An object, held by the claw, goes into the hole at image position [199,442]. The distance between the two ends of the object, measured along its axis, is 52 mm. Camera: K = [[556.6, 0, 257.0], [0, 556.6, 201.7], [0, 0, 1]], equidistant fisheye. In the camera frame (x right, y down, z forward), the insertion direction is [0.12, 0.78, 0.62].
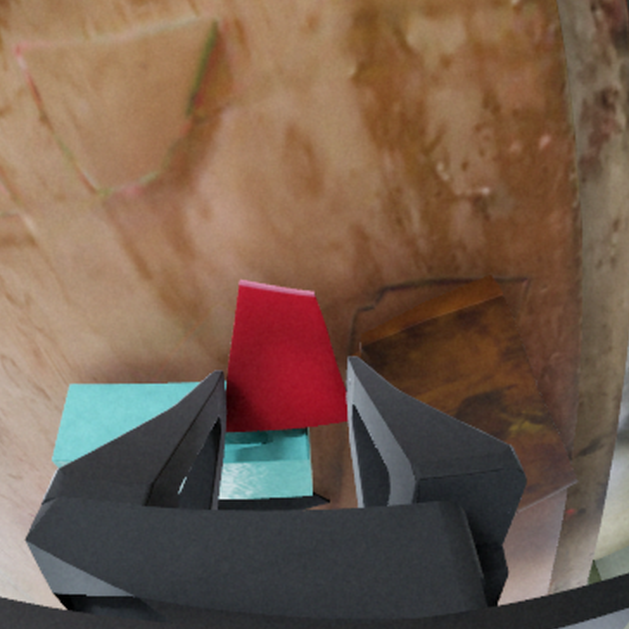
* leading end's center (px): (288, 428)
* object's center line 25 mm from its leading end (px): (280, 362)
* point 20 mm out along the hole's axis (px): (185, 411)
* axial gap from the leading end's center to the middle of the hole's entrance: 4.4 mm
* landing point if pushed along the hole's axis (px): (289, 434)
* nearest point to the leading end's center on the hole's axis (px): (196, 436)

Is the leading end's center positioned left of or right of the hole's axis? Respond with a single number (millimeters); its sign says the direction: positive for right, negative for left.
28.1

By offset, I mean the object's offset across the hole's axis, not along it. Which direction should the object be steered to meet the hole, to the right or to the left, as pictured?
It should be steered to the left.

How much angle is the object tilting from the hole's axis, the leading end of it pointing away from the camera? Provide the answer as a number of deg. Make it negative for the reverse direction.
-21

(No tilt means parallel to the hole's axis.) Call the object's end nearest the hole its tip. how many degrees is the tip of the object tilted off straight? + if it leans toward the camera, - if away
+21°
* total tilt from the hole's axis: 22°
